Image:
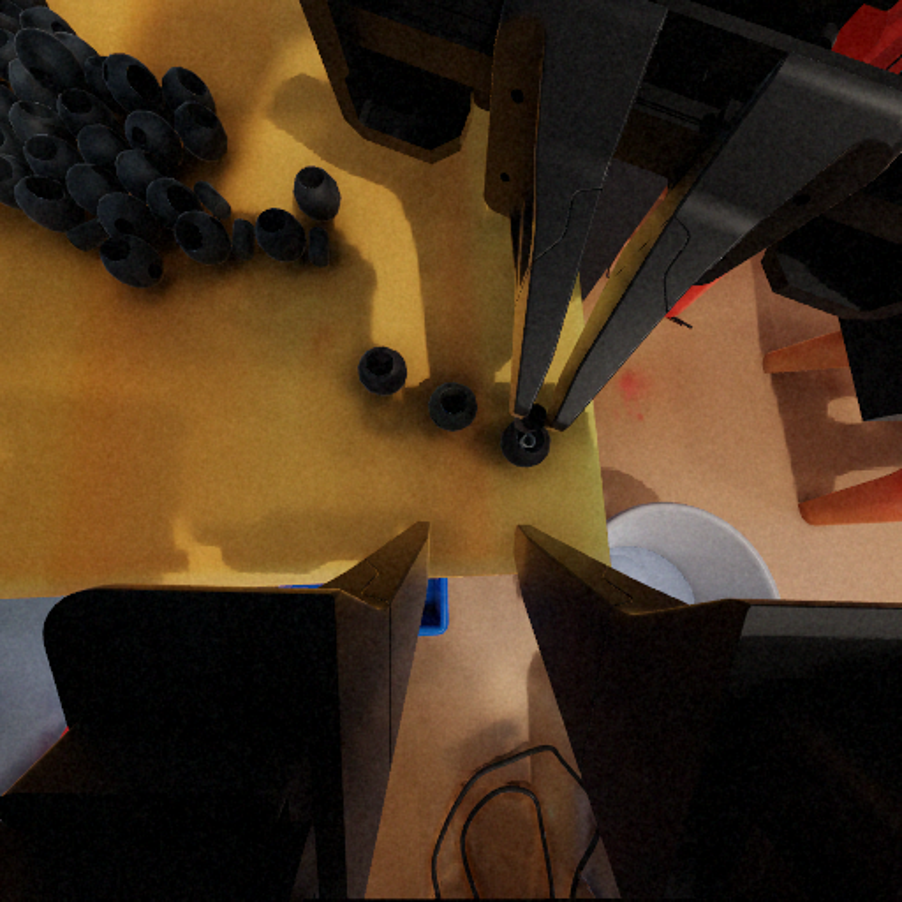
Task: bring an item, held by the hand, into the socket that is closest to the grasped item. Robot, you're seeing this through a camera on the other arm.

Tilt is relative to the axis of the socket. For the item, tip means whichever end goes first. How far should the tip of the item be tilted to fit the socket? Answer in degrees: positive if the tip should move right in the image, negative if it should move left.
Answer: -4°
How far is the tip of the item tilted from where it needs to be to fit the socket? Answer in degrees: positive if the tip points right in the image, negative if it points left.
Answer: +4°
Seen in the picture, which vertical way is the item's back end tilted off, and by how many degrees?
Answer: Down, 10°
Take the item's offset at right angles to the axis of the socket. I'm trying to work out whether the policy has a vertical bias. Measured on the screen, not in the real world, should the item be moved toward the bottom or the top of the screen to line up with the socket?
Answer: Bottom
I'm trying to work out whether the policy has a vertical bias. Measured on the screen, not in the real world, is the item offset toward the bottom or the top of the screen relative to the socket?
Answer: Top
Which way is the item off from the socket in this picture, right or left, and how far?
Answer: Left, 4.1 mm
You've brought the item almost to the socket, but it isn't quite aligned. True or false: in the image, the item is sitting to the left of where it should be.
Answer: True
